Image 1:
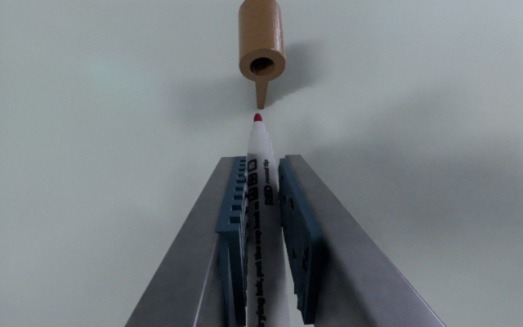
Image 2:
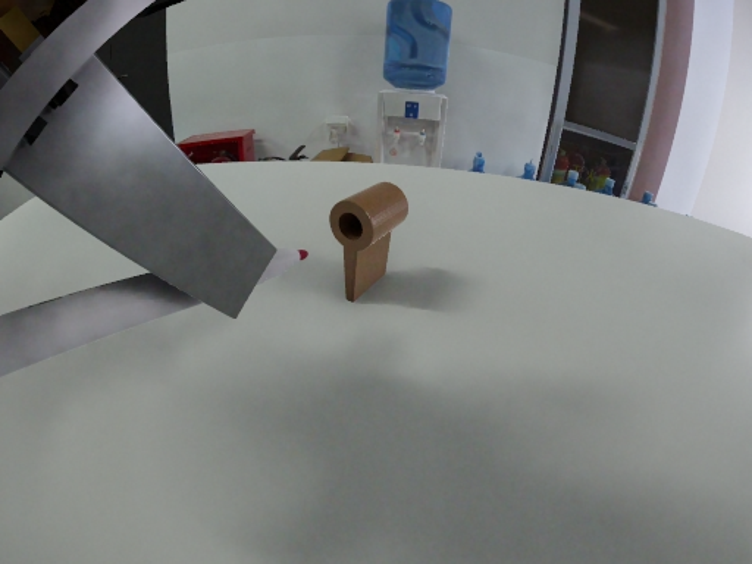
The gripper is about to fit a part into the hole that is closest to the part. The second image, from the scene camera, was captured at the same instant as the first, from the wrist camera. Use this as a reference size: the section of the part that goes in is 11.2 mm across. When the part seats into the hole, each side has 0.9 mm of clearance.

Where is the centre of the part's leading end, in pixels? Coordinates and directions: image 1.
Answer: (257, 113)
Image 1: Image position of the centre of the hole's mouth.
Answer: (262, 67)
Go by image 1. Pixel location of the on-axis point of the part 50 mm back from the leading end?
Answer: (263, 214)
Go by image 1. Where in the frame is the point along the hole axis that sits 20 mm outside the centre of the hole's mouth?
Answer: (264, 102)
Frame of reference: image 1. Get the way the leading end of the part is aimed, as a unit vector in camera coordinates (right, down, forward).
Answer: [-0.05, -0.86, 0.51]
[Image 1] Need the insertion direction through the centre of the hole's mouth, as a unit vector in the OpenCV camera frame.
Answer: [-0.04, -0.97, 0.25]
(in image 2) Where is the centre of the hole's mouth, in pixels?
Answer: (350, 226)
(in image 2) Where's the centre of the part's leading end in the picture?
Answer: (307, 253)
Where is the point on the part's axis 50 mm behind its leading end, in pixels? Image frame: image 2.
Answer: (198, 282)
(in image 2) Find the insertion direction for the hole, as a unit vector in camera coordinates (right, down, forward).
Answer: [0.53, -0.47, 0.71]
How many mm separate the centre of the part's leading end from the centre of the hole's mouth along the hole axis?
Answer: 24.4 mm
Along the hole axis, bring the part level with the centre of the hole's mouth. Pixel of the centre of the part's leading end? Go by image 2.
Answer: (343, 230)
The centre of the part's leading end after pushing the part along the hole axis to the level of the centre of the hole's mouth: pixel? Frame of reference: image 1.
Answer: (255, 71)
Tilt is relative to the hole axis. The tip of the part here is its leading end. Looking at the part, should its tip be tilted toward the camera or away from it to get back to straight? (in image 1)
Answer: toward
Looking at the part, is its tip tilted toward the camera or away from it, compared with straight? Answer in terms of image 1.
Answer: away
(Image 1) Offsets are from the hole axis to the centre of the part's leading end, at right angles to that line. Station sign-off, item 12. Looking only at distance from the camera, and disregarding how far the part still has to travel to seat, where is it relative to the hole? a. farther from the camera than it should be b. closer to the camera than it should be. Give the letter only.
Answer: a
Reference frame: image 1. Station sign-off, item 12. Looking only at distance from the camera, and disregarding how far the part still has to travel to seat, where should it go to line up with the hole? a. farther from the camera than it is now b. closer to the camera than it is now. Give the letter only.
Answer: b
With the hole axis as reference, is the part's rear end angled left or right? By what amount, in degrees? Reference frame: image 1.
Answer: Right, 1 degree
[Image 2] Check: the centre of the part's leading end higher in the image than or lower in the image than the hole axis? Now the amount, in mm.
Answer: Lower, 0.1 mm
